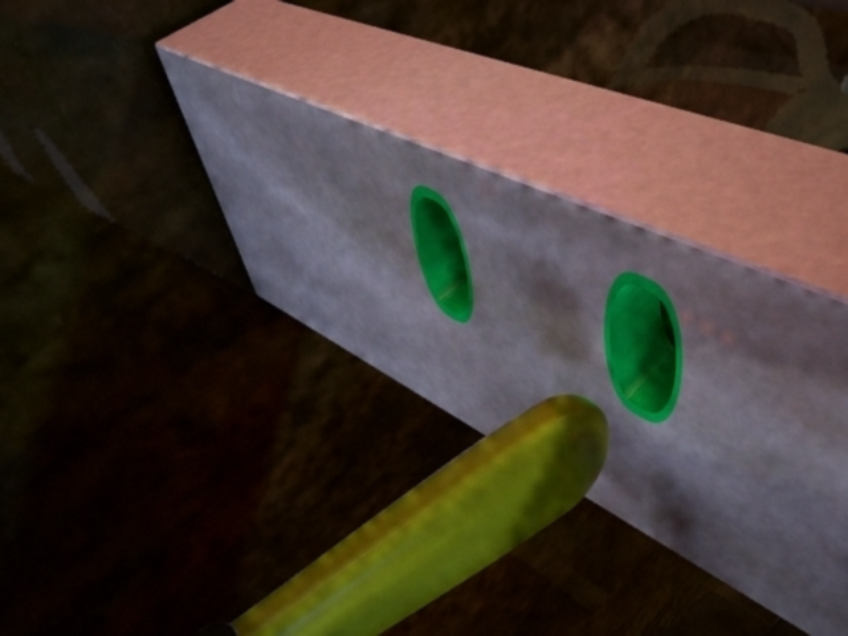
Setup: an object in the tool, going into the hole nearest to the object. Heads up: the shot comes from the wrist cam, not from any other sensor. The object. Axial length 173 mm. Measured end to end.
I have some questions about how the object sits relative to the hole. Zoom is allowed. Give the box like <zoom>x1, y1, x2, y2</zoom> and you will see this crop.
<zoom>280, 126, 790, 636</zoom>
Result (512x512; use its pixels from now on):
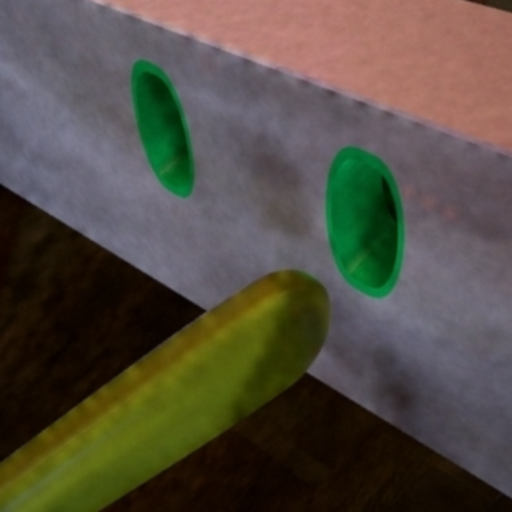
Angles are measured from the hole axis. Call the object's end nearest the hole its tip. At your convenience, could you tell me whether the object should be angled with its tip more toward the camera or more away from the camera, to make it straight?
Away
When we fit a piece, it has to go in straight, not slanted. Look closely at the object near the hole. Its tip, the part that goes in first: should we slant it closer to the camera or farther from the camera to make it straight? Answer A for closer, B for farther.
B
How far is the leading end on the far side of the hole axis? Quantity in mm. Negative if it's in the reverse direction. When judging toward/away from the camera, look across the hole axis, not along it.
6.8
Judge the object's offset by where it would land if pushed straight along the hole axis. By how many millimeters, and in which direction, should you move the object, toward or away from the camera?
6.8 mm toward the camera
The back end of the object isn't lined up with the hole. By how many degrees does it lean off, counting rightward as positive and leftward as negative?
-12°
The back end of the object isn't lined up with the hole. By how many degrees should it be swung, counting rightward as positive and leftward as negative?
+12°
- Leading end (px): (326,299)
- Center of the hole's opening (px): (363,227)
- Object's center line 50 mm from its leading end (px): (28,498)
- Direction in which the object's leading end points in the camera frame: [0.83, -0.48, 0.27]
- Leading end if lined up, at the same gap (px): (326,266)
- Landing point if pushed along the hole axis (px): (361,261)
